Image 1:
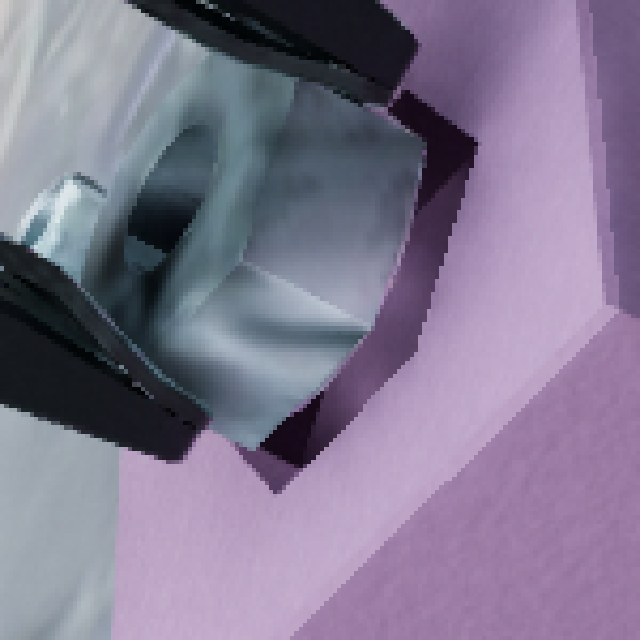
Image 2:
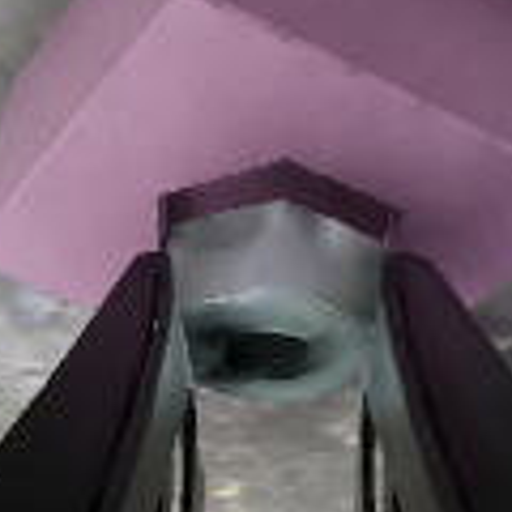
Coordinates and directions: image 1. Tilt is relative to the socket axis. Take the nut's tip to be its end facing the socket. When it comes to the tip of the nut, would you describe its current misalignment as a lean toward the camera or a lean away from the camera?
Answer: Away
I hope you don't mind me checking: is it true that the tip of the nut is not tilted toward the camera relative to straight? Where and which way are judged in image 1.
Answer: Yes
